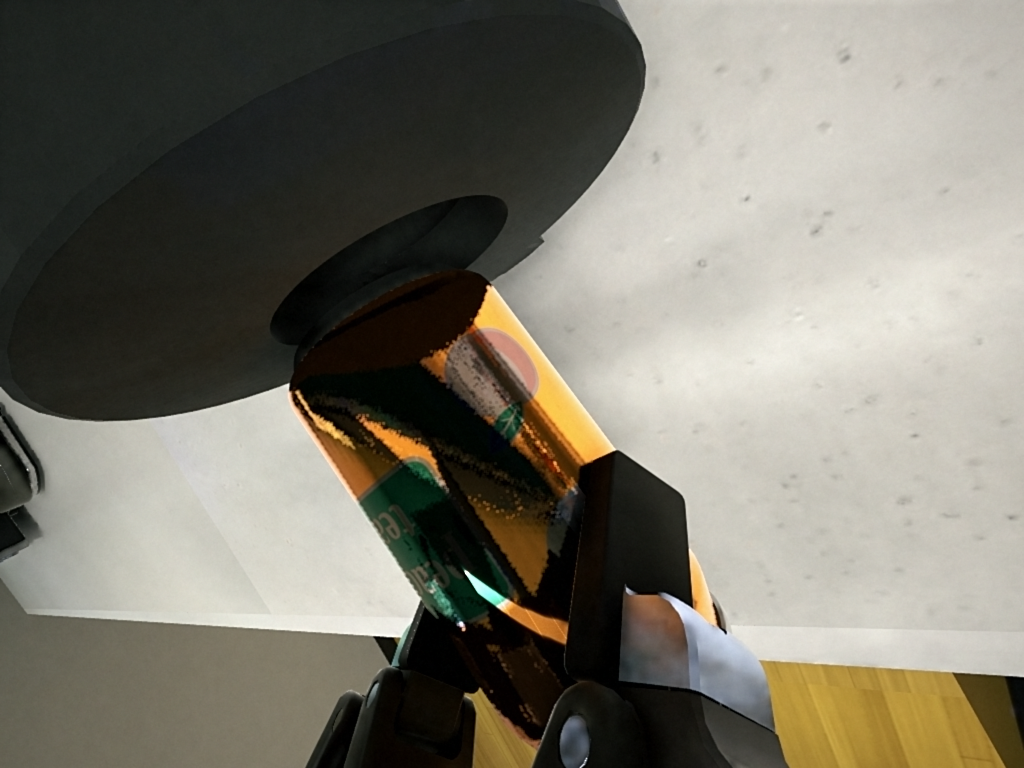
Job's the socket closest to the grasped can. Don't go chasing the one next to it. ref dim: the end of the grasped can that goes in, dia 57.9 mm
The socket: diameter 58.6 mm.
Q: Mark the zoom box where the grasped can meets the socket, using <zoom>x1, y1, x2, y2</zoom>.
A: <zoom>60, 100, 670, 710</zoom>
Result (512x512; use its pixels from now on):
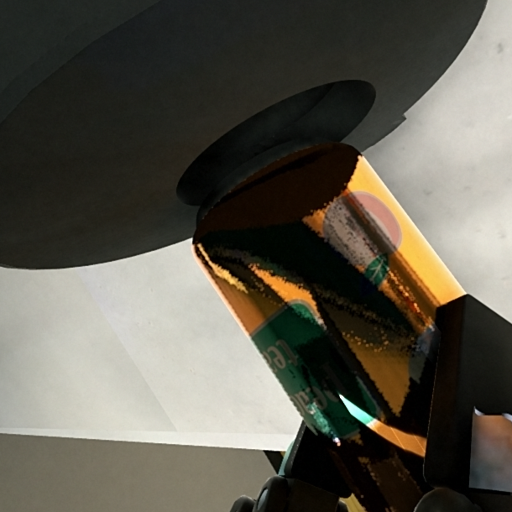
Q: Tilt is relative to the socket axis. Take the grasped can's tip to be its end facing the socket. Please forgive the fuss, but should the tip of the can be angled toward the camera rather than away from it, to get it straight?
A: Yes
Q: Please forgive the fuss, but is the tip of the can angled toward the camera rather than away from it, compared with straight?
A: No
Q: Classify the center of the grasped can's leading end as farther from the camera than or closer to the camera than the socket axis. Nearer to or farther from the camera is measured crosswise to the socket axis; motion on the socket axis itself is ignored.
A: farther
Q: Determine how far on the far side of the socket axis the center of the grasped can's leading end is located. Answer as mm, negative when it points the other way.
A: 14
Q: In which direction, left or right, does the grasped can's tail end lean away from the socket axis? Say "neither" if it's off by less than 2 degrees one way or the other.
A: right
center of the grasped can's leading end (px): [272, 189]
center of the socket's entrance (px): [285, 150]
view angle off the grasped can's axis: 68 degrees
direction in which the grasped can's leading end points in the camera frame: [-0.59, -0.80, 0.08]
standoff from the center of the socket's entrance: 4 mm
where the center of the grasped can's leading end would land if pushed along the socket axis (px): [264, 176]
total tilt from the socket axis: 10 degrees
